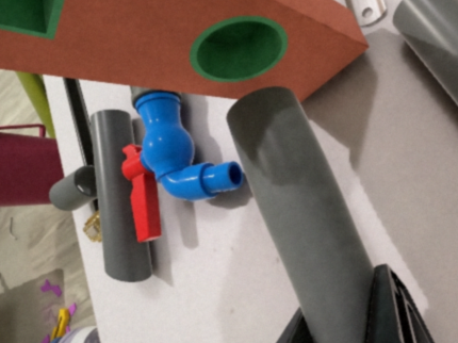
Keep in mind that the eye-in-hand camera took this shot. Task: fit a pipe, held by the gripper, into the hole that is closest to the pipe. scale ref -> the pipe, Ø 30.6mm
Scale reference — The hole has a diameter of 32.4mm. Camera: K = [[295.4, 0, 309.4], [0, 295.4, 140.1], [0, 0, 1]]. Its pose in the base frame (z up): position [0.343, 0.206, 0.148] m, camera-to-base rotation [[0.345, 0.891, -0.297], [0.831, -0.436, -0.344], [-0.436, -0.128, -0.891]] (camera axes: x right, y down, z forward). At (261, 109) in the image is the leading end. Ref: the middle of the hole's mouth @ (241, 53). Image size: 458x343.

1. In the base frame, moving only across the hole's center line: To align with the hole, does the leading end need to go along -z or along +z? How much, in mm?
13.9 mm +z
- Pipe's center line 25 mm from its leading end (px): (284, 162)
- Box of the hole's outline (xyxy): [197, 21, 281, 78]
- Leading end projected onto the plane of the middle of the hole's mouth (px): (250, 74)

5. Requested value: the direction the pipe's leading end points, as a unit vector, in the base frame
[-1.00, -0.08, -0.02]

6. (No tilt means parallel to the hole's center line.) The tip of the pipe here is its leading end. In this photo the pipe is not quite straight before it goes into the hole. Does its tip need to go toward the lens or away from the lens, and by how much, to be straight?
Toward the lens, 3.3°

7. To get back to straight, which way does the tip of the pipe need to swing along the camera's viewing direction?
Toward the camera
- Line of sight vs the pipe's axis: 60.7°
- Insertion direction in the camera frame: [-0.34, -0.89, 0.30]
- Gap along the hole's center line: 17.3 mm

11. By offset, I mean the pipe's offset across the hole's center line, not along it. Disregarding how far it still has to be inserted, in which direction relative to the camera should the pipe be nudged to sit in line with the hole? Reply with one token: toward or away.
toward

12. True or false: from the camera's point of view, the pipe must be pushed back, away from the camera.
False

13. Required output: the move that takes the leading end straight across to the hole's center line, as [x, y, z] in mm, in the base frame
[0.0, 6.9, 13.9]

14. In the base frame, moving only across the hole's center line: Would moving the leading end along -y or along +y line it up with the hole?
+y
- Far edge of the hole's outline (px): (249, 76)
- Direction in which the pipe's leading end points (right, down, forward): [-0.40, -0.85, 0.34]

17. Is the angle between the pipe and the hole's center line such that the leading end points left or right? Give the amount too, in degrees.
3.6° left

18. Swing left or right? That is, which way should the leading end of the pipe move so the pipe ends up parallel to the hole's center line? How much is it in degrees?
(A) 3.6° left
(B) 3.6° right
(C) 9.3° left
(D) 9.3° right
B
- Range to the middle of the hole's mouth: 12.0 cm
